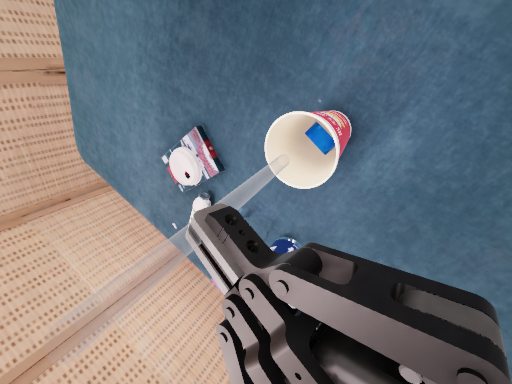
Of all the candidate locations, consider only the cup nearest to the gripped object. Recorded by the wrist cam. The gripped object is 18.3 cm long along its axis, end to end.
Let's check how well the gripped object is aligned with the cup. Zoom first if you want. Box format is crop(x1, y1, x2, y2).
crop(240, 70, 370, 200)
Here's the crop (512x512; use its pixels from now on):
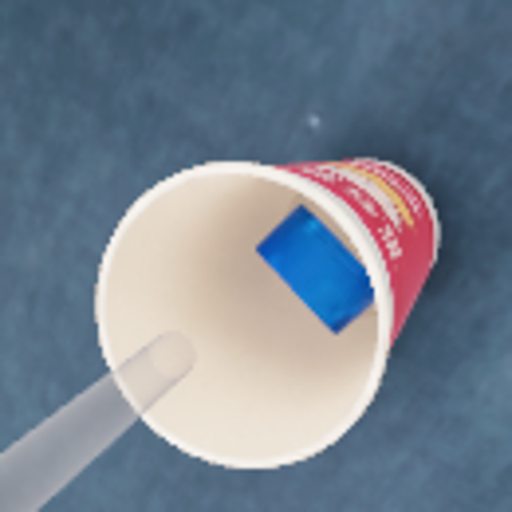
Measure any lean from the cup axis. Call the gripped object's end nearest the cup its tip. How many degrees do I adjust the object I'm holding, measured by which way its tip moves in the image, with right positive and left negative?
6°
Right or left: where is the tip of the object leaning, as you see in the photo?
left
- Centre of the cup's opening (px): [228, 325]
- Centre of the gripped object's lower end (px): [173, 354]
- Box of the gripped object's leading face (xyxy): [150, 331, 196, 377]
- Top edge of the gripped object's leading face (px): [174, 331]
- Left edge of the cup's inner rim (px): [102, 303]
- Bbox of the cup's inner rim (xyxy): [102, 173, 378, 460]
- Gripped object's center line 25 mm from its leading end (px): [131, 389]
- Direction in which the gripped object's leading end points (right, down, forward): [0.45, -0.40, 0.80]
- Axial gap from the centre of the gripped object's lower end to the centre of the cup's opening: 29.3 mm
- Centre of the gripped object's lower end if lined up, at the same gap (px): [178, 359]
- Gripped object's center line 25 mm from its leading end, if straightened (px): [120, 389]
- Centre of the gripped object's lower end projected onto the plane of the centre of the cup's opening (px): [224, 321]
